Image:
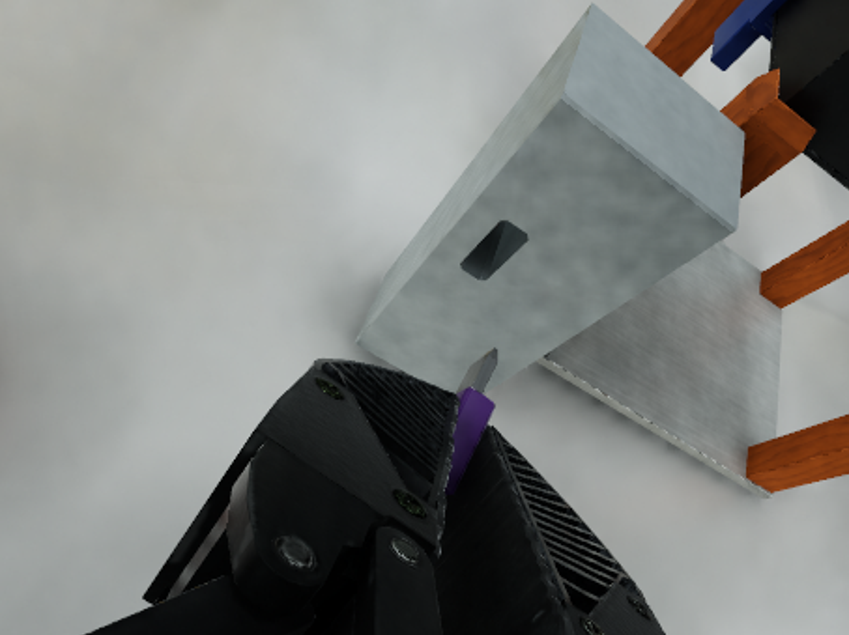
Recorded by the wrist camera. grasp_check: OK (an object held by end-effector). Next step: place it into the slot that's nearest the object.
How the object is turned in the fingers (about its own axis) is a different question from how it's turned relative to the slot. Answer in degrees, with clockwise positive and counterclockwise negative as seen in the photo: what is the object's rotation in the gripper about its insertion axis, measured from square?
+3°
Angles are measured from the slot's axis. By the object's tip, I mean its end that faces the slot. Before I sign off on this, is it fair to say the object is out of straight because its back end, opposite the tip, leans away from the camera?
Yes
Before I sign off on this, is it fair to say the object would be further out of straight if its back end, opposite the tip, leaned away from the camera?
Yes
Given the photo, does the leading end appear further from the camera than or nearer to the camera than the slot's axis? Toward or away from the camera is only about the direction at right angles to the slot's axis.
Further
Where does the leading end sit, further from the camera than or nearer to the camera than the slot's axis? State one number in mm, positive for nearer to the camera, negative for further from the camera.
-2.4
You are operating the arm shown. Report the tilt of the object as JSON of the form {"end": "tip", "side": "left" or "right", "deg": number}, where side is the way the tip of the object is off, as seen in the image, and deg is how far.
{"end": "tip", "side": "right", "deg": 8}
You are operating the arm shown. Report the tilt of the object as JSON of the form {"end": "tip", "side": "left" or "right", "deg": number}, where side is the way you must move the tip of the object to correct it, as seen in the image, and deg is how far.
{"end": "tip", "side": "left", "deg": 8}
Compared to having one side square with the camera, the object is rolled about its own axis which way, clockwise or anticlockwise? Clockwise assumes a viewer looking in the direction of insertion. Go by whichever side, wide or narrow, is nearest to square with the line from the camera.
Clockwise
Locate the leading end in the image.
(489, 353)
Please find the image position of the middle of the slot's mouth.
(492, 252)
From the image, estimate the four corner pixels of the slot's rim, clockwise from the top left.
(503, 217), (531, 237), (483, 283), (457, 266)
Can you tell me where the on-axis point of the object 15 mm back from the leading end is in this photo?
(467, 396)
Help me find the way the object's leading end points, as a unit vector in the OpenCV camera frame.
[0.44, -0.81, 0.40]
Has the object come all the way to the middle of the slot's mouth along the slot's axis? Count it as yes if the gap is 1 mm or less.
No
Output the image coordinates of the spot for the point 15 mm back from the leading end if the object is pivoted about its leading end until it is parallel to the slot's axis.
(475, 398)
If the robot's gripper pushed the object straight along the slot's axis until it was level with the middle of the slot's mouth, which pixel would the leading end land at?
(516, 266)
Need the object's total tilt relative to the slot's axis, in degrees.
9
